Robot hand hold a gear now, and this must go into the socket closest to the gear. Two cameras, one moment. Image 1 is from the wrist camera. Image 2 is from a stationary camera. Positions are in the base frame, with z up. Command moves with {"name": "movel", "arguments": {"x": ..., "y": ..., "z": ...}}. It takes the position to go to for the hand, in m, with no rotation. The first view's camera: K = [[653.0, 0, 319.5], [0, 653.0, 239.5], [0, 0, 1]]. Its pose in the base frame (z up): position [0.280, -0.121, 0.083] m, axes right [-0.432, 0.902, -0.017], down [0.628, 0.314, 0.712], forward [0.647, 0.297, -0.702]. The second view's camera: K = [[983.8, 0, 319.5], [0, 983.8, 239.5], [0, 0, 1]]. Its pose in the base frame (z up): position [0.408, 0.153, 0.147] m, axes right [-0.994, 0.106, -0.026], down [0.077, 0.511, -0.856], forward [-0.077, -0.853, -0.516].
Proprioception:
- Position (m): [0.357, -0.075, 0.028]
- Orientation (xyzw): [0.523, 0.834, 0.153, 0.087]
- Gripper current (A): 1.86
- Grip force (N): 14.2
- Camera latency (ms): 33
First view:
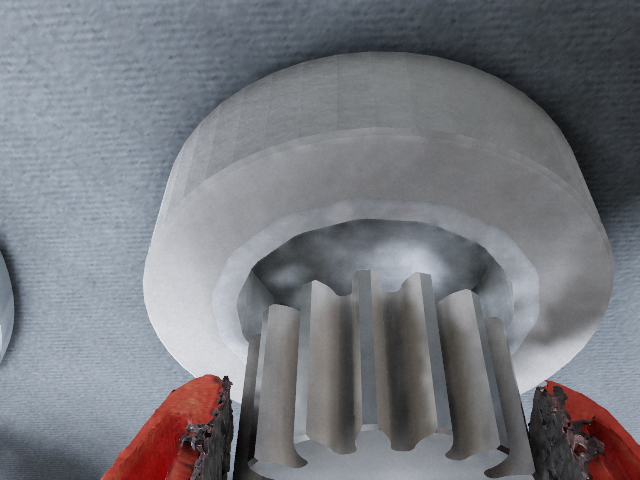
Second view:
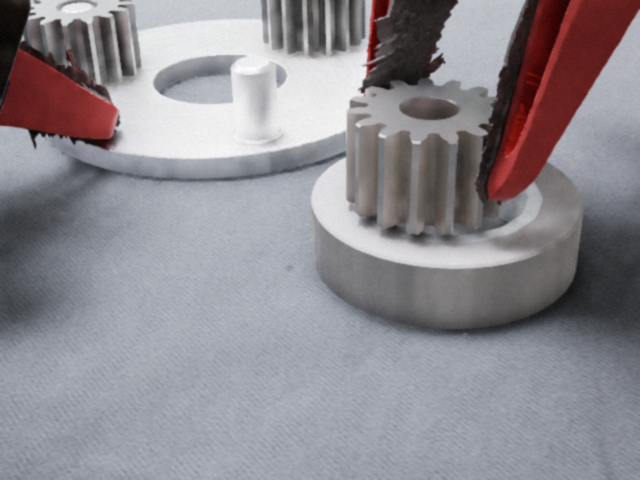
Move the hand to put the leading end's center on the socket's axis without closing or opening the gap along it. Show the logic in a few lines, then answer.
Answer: Now at [0.357, -0.075, 0.028]
Move by [-0.006, -0.004, 0.000]
x: 0.357 - 0.006 = 0.351
y: -0.075 - 0.004 = -0.079
z: 0.028 + 0.000 = 0.028
Answer: {"name": "movel", "arguments": {"x": 0.351, "y": -0.079, "z": 0.028}}

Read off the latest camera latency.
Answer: 33 ms
